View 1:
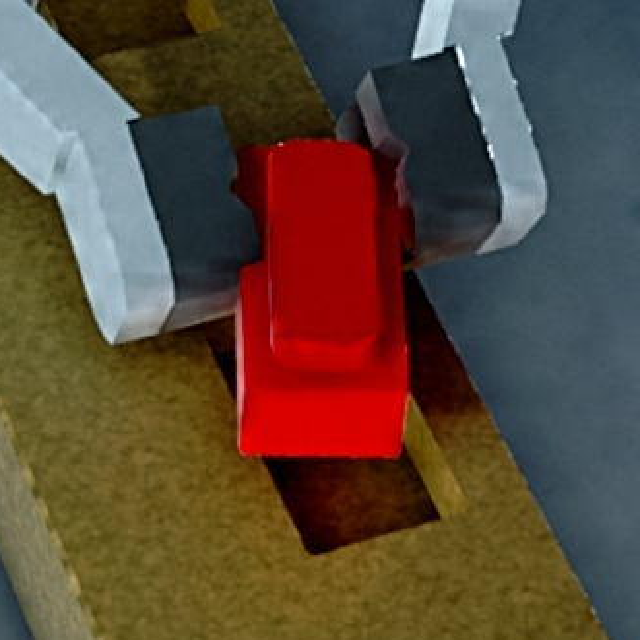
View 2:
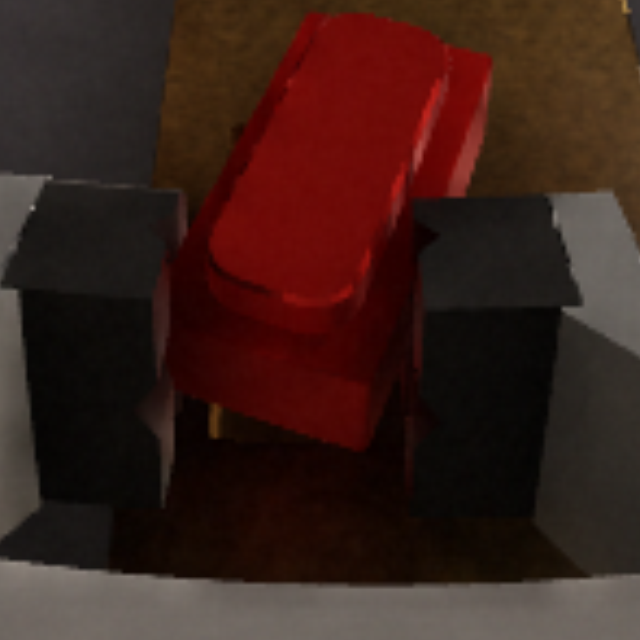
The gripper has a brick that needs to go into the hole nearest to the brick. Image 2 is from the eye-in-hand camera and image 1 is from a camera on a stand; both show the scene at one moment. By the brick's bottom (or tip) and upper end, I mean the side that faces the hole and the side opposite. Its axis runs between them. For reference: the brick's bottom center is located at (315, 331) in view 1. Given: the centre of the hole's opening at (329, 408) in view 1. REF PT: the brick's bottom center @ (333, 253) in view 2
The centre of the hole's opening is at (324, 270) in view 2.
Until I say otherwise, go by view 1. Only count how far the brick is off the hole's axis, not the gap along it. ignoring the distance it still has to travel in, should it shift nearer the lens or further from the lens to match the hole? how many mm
nearer the lens, 3 mm

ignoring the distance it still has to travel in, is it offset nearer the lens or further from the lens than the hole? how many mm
further from the lens, 3 mm

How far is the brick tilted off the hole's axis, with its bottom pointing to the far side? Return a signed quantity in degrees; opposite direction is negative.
-0.5

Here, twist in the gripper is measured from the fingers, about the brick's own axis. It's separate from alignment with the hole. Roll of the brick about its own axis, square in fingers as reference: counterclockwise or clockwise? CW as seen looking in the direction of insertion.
Clockwise

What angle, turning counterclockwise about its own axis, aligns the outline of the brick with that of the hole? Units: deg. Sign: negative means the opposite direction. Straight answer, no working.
20.0
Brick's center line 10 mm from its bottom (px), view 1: (321, 266)
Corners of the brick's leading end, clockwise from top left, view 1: (233, 212), (387, 215), (401, 457), (238, 455)
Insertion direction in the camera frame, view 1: [-0.09, 0.55, 0.83]
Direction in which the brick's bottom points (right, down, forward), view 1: [-0.08, 0.56, 0.82]
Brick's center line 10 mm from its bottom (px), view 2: (335, 177)
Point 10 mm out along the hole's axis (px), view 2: (325, 201)
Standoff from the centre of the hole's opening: 8 mm
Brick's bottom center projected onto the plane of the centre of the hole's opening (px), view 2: (332, 308)
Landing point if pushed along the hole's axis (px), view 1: (309, 381)

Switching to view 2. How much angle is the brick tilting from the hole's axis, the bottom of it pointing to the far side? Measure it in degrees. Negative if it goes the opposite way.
0.5
